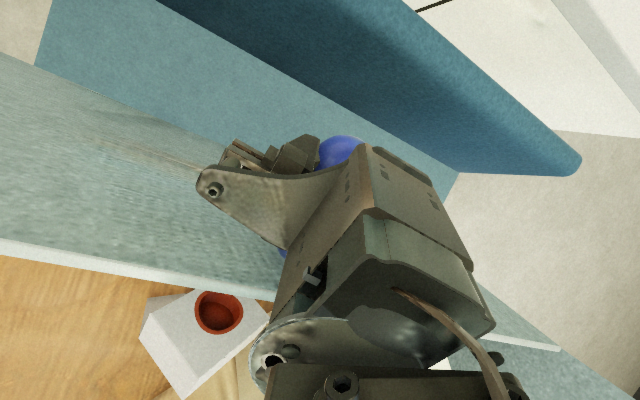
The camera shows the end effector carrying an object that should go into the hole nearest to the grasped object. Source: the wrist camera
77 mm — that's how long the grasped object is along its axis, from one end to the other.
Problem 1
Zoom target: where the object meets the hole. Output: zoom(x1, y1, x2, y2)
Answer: zoom(150, 210, 340, 400)
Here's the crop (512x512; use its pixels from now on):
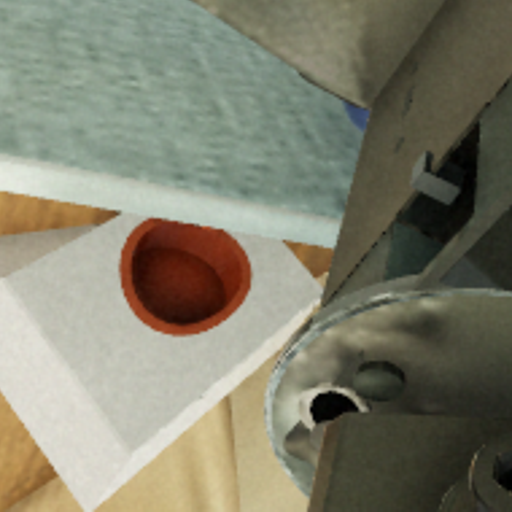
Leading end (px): (364, 129)
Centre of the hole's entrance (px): (187, 271)
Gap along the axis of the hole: 77.5 mm
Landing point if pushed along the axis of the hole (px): (224, 318)

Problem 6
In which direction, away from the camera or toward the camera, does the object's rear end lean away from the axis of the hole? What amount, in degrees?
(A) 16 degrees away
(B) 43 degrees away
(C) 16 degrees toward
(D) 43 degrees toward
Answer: A

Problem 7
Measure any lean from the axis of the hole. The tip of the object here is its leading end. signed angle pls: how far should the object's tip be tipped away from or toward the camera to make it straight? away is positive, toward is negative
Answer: +16°

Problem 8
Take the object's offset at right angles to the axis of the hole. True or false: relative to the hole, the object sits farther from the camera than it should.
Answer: False

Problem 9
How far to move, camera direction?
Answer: 4.9 mm away from the camera.
